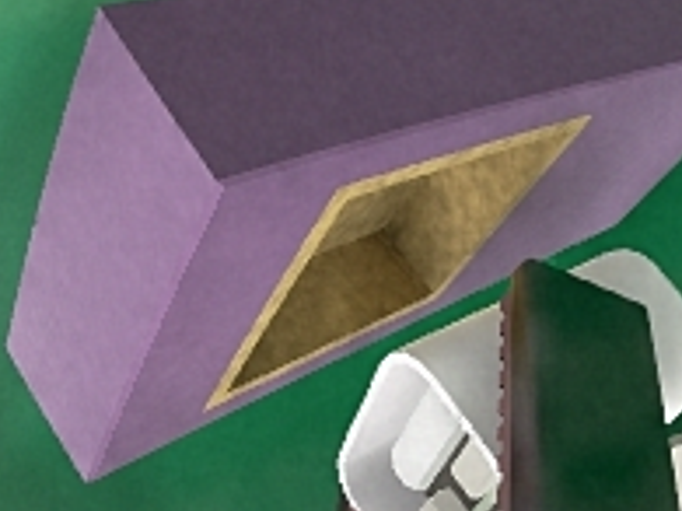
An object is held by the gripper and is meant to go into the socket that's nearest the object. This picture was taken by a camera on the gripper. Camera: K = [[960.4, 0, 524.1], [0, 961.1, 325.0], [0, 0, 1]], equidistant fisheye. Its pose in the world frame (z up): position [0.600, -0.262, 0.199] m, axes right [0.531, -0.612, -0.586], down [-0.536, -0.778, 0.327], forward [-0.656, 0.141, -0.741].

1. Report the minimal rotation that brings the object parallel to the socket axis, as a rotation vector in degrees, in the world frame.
[5, 0, -5]
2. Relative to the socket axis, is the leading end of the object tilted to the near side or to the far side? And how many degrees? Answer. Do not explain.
7 degrees to the far side
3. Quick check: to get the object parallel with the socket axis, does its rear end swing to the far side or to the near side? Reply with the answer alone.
far side
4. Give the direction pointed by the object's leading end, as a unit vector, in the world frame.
[-0.08, 0.99, -0.09]
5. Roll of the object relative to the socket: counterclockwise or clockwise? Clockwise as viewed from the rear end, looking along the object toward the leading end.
counterclockwise
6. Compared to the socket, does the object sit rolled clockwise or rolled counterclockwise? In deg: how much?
10 degrees counterclockwise
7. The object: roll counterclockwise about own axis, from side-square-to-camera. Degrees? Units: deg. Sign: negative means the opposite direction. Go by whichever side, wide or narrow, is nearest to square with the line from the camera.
-35
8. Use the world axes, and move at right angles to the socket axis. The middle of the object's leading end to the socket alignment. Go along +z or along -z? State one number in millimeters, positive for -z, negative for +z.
-4.9
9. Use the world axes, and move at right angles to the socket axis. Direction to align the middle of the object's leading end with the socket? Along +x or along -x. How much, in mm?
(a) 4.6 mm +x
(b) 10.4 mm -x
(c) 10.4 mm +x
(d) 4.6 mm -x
a
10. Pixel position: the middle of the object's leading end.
(473, 352)
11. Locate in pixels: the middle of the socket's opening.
(399, 258)
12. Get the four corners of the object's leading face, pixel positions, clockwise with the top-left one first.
(389, 344), (616, 237), (532, 358), (333, 465)
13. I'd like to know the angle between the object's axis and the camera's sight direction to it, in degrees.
74
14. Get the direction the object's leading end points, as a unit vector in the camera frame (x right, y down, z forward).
[-0.60, -0.75, 0.26]
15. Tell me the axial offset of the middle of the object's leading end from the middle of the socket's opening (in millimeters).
17.7
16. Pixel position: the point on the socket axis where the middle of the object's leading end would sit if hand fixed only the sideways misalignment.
(468, 348)
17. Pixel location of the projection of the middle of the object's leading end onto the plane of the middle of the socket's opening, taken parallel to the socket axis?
(407, 266)
